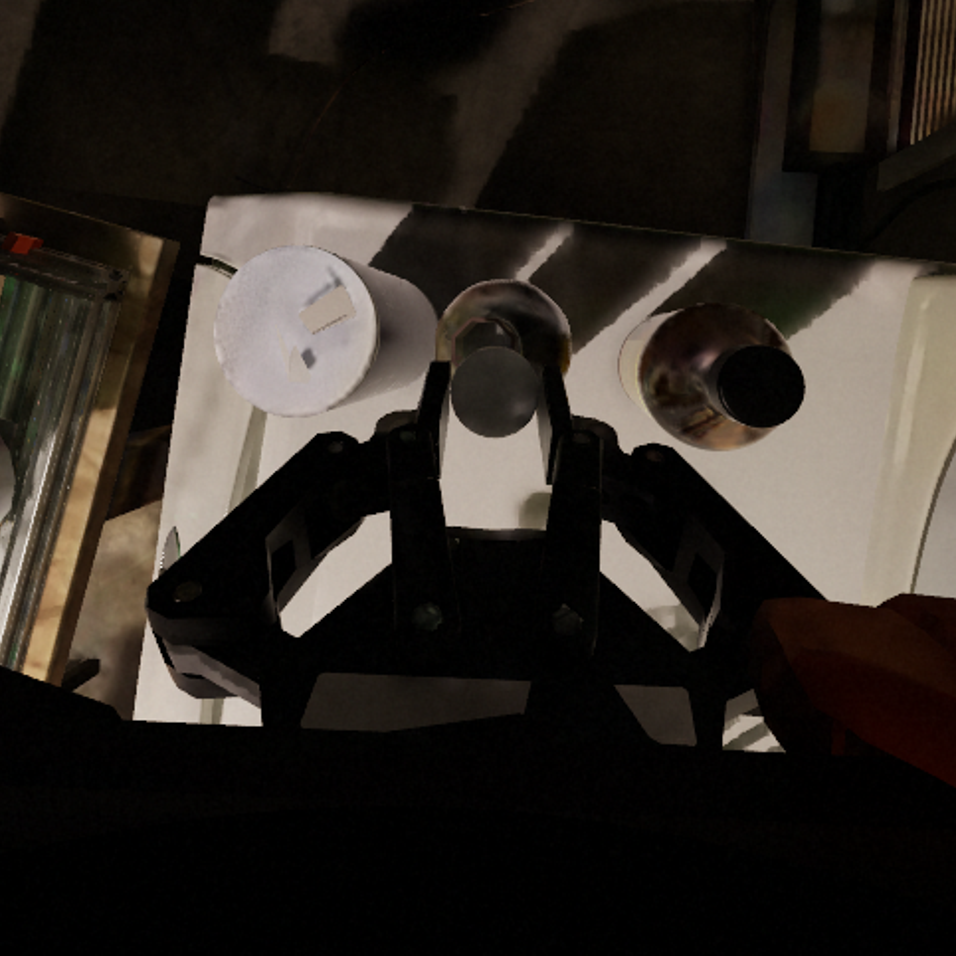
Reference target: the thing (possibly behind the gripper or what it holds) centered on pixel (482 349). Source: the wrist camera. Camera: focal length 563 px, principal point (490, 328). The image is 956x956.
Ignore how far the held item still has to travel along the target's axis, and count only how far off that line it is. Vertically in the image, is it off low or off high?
Low
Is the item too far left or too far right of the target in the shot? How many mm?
Right, 5.0 mm
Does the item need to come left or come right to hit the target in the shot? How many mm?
Left, 5.0 mm
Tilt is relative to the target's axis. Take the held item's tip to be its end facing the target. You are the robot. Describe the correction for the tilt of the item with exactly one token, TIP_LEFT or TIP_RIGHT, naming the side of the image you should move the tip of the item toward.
TIP_RIGHT
